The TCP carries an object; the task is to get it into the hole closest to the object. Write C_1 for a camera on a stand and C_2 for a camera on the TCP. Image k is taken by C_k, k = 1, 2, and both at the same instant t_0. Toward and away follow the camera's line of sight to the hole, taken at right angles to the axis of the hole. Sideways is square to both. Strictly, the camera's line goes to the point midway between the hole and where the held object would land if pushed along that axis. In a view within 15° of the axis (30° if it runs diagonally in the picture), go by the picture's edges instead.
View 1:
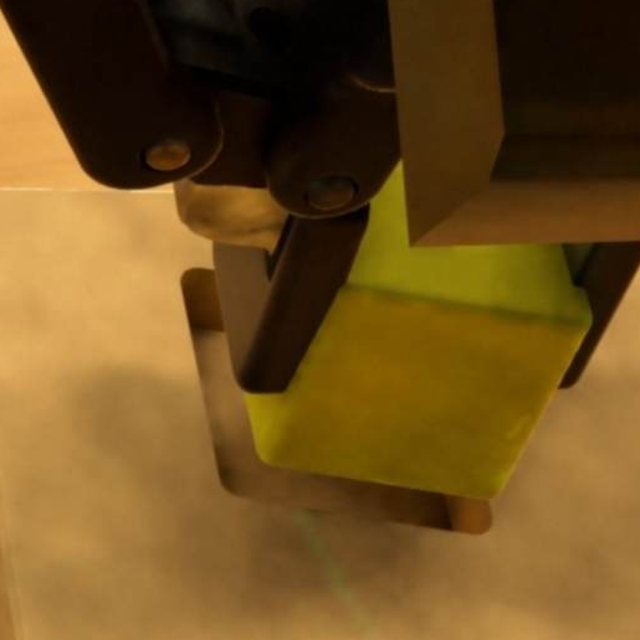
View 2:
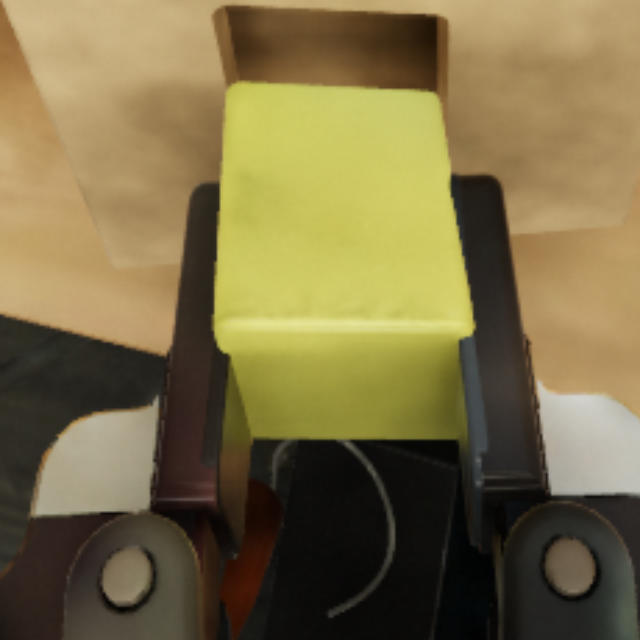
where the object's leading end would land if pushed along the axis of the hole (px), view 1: (336, 423)

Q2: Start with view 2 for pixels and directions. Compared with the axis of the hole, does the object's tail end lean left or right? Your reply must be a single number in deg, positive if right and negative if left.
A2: -1

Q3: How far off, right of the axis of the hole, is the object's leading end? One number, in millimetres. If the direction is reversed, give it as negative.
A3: -0.4

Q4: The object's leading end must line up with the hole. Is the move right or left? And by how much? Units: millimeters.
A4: right, 0.4 mm
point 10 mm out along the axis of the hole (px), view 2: (342, 143)
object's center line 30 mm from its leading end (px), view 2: (349, 356)
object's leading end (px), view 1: (357, 382)
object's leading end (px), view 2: (339, 150)
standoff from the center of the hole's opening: 8.6 mm

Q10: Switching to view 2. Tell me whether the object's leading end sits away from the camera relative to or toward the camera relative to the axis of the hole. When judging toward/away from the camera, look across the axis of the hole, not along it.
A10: away

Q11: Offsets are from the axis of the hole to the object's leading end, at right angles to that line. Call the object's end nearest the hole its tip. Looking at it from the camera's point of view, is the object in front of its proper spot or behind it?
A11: behind
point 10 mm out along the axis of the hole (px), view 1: (359, 350)
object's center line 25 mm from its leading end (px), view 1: (417, 250)
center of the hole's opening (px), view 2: (338, 87)
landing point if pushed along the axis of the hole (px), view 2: (336, 102)
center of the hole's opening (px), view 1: (335, 399)

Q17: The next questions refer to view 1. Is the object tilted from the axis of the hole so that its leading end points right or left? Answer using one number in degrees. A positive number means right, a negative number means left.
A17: 1
